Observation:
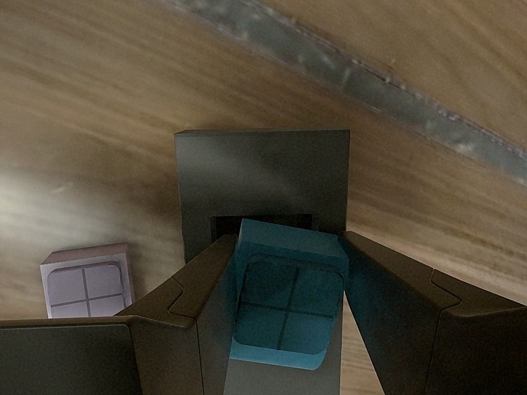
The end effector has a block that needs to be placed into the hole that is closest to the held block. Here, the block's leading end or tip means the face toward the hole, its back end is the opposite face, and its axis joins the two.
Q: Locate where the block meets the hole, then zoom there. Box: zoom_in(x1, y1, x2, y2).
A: zoom_in(130, 150, 360, 380)
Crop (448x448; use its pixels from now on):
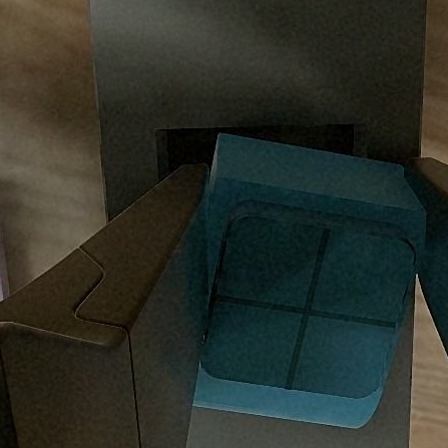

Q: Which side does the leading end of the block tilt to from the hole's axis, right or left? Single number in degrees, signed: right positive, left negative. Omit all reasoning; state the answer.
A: -1

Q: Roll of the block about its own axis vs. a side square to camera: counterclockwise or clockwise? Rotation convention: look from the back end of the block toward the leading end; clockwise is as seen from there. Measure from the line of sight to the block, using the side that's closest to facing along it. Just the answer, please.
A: clockwise

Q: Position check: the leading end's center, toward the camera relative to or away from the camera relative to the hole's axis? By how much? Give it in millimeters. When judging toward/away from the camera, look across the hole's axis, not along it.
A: away, 1 mm

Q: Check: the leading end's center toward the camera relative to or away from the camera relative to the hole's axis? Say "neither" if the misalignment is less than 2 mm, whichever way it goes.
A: neither

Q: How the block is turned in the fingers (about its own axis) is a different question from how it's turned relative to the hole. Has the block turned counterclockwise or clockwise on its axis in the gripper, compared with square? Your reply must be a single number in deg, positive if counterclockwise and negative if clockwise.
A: -12

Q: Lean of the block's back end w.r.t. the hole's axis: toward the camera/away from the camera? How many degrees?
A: away, 1°

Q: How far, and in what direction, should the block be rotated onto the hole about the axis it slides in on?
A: 13 degrees counterclockwise

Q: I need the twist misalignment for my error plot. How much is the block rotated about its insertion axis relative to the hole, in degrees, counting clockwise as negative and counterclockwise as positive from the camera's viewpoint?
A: -13°
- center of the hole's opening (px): (264, 265)
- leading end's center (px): (282, 273)
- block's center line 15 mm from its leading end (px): (289, 323)
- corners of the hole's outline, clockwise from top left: (155, 129), (367, 123), (362, 386), (172, 392)
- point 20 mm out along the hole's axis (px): (268, 332)
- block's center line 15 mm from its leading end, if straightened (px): (287, 323)
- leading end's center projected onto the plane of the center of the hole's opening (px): (282, 270)
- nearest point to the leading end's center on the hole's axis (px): (264, 268)
